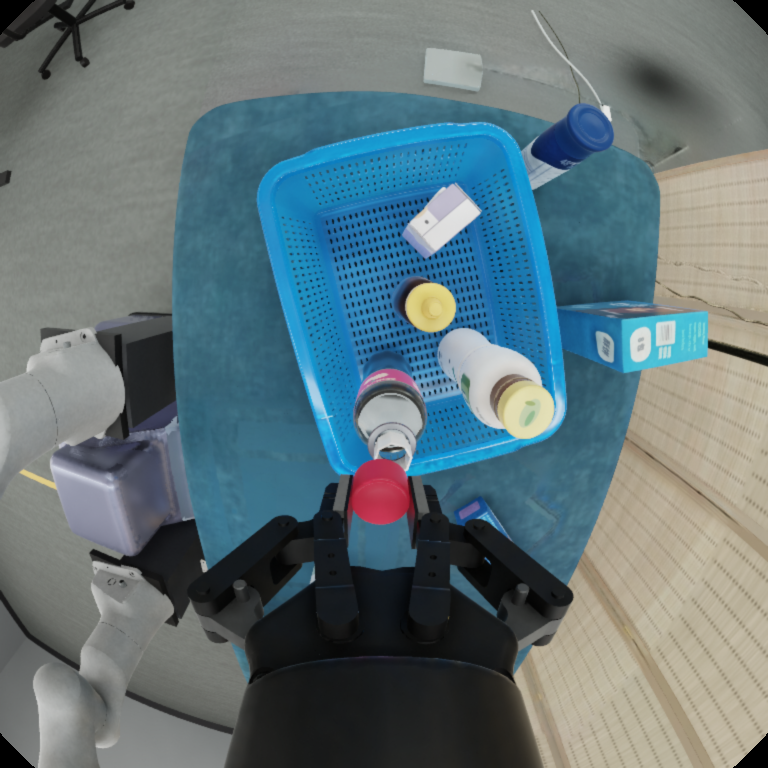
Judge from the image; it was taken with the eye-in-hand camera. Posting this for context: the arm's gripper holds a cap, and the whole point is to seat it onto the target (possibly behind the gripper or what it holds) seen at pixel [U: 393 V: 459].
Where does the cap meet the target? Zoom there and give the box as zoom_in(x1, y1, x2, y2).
zoom_in(310, 410, 430, 530)
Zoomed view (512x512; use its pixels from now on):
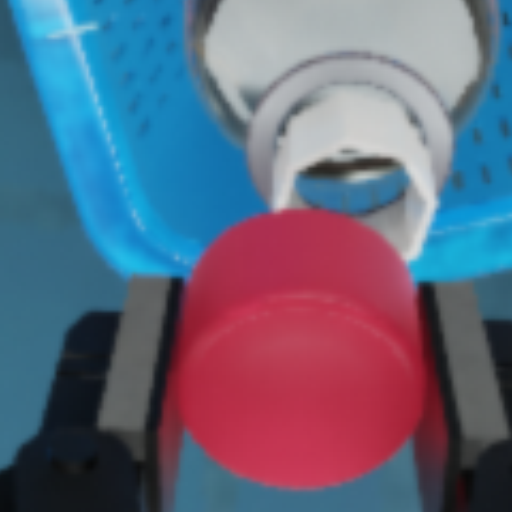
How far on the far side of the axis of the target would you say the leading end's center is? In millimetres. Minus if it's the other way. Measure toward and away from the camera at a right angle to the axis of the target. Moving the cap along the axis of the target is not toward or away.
-3
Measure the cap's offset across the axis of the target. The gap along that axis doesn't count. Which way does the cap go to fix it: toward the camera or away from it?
Away from the camera, 3 mm.
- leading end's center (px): (300, 307)
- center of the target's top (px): (354, 212)
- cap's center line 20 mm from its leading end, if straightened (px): (300, 394)
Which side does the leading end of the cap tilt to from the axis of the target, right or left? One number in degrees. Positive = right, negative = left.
0
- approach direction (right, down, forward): [-0.01, -0.27, 0.96]
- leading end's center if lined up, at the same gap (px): (361, 326)
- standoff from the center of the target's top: 32 mm
